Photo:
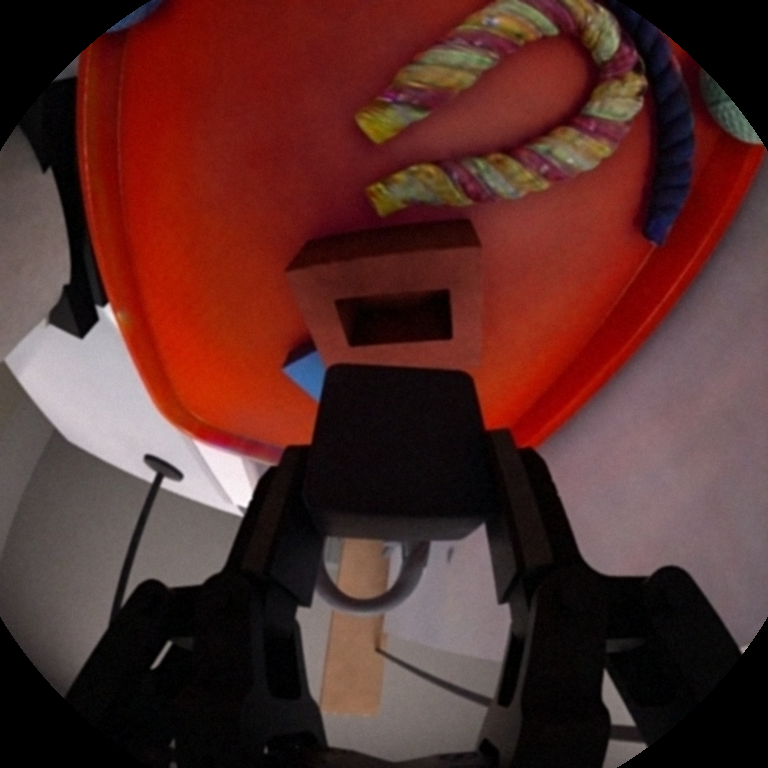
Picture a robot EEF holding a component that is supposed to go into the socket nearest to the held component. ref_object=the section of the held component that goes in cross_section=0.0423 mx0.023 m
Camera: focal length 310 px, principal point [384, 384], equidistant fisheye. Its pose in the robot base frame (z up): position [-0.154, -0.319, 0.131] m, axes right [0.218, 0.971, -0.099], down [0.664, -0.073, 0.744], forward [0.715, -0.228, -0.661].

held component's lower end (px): [397, 390]
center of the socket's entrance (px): [395, 319]
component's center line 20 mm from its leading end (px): [398, 447]
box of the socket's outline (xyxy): [333, 287, 453, 347]
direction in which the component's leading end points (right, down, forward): [0.01, -0.74, 0.68]
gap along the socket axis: 33.7 mm
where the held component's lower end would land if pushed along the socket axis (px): [403, 324]
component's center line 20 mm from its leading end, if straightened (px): [391, 447]

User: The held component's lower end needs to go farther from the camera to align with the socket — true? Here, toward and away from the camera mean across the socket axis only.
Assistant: no

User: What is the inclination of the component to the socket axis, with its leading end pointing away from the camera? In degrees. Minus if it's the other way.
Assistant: +1

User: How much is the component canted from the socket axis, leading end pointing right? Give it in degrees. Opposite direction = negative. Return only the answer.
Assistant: -5

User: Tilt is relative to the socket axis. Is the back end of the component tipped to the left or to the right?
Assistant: right

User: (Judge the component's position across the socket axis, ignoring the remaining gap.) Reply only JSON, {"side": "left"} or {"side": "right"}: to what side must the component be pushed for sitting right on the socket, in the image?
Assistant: {"side": "left"}

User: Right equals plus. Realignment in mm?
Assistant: -3.2 mm

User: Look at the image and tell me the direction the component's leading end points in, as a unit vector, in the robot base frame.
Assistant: [0.00, -0.09, -1.00]

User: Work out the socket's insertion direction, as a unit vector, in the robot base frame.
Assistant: [0.00, 0.00, -1.00]

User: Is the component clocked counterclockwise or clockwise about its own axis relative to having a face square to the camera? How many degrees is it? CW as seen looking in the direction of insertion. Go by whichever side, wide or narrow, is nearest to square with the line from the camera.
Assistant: 7 deg clockwise

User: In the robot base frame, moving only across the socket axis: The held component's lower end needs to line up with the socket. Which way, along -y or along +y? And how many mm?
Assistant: 2.6 mm -y

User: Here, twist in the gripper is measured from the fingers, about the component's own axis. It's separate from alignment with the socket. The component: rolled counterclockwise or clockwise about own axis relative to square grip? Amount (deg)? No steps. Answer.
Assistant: 14 deg clockwise

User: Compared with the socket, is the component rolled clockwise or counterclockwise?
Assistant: clockwise

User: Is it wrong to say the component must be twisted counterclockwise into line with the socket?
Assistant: No
